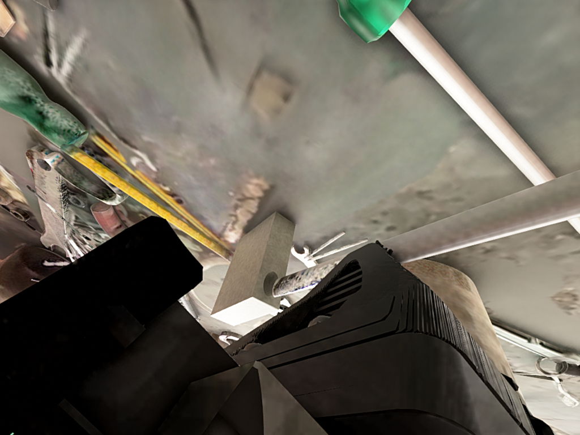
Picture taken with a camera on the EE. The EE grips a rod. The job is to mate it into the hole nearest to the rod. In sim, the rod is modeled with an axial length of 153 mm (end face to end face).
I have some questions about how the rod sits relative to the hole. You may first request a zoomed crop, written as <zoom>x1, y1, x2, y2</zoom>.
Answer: <zoom>220, 220, 320, 320</zoom>
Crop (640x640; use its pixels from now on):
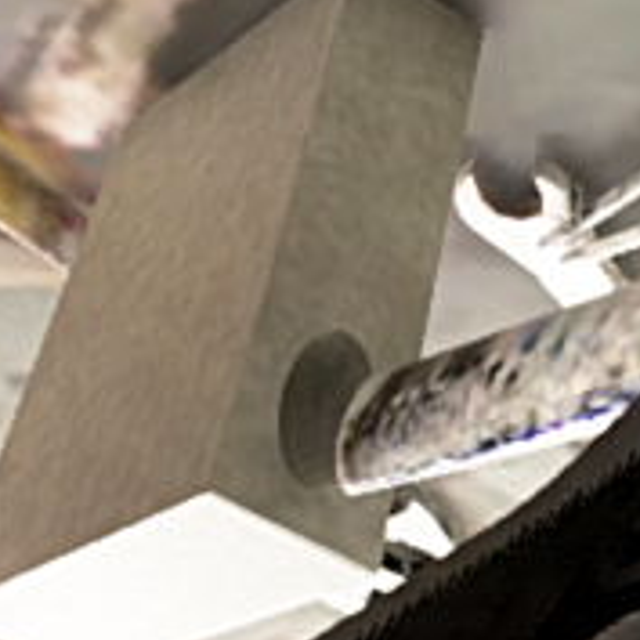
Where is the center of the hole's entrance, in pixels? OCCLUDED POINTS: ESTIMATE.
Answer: (328, 407)
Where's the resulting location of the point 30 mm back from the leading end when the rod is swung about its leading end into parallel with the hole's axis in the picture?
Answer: (560, 348)
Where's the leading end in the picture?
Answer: (363, 435)
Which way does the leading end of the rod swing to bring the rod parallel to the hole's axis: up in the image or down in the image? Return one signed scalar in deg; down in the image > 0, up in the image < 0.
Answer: +3
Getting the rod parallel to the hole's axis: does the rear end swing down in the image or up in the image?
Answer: up
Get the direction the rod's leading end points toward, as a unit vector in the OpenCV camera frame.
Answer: [-0.58, 0.38, 0.72]
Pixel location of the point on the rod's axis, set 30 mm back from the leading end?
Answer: (545, 378)
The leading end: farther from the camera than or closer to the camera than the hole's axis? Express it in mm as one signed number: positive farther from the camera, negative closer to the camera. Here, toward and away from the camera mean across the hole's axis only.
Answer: +1.9
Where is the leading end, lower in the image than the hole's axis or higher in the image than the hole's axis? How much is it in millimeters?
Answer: lower, 4.0 mm
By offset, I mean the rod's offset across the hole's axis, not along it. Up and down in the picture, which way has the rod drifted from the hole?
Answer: Down
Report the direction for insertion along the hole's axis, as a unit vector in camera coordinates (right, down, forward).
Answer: [-0.63, 0.45, 0.63]
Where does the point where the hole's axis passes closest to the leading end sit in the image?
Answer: (335, 404)
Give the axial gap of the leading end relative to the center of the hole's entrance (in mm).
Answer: 1.4 mm
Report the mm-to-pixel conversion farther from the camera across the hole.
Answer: 7.6
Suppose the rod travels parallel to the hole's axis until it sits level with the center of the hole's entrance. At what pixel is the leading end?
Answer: (355, 438)
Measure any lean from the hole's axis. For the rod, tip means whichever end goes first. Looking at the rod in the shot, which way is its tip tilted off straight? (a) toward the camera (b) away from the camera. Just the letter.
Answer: b
